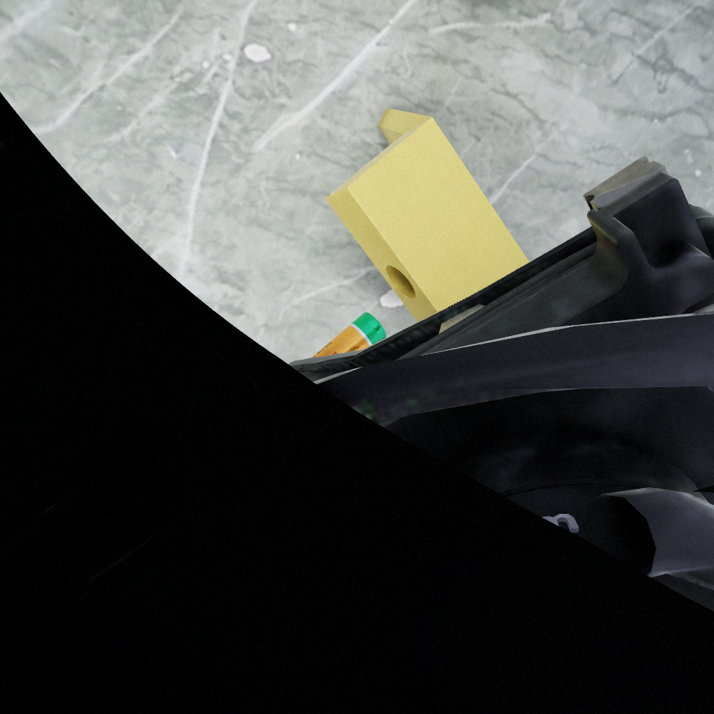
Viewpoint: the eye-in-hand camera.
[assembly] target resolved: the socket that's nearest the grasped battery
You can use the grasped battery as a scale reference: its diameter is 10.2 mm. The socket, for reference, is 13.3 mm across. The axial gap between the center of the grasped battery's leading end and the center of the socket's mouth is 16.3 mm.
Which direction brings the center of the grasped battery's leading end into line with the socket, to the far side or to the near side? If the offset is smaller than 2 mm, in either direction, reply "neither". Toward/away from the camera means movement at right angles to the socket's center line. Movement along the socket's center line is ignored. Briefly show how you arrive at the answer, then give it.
Leading end at (378, 322), socket at (400, 281)
Gap along the axis ≈ 16.3 mm
Pushed straight in, it lands at (417, 287)
Its miss has a component of 8.6 px to the near side
Scale that way ≈ 1.08 px/mm
Offset = 8.6 / 1.08 = 8.0 mm
Answer: far side
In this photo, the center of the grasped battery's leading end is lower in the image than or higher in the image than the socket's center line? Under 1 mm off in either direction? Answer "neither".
lower
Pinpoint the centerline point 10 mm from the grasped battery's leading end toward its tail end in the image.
(353, 343)
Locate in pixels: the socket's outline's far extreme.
(395, 286)
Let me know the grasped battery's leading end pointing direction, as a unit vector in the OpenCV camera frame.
[0.74, -0.64, 0.20]
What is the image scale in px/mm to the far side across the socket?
1.0
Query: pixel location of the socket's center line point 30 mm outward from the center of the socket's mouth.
(330, 343)
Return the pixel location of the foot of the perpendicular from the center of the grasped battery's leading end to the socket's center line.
(363, 314)
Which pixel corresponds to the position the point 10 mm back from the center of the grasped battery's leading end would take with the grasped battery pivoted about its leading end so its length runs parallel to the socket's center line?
(354, 343)
